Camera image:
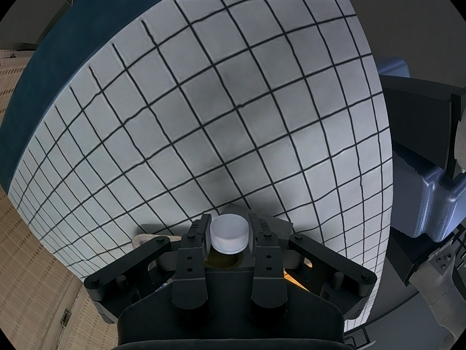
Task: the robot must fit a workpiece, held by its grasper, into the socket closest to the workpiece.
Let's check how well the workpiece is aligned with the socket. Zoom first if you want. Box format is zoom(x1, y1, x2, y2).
zoom(160, 210, 260, 310)
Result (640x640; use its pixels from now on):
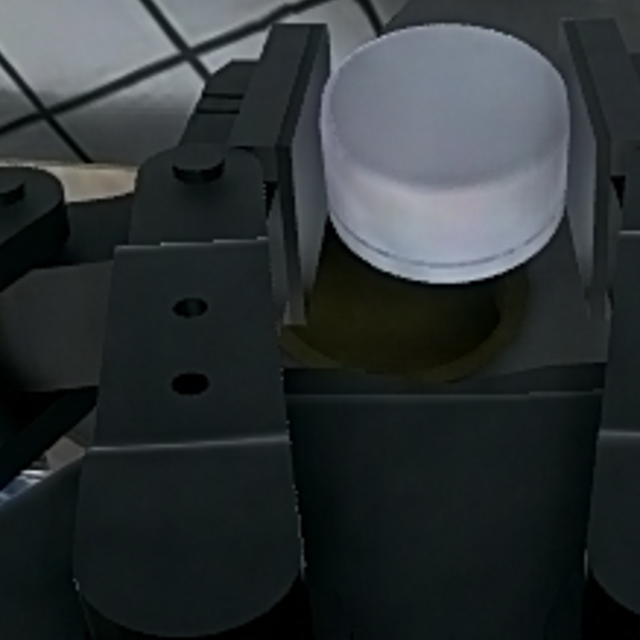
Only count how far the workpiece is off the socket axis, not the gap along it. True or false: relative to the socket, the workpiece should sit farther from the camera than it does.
False
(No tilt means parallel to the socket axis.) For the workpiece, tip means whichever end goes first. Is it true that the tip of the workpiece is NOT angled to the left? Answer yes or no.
yes
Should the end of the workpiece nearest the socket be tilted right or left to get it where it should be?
left
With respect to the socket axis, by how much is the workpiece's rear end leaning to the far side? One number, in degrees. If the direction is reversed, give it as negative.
-1
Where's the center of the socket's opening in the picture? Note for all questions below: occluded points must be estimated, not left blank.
x=389, y=275
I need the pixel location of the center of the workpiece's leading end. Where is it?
x=446, y=192
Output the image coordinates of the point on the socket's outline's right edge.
x=510, y=289
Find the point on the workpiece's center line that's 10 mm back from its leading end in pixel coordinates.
x=445, y=137
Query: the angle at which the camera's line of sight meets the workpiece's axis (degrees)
43
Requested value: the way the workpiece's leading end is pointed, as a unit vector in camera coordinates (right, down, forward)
[0.00, 0.89, 0.46]
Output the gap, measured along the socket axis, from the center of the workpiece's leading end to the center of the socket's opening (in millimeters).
16
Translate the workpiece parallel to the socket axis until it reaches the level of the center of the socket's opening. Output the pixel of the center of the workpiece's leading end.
x=435, y=269
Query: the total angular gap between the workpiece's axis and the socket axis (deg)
6
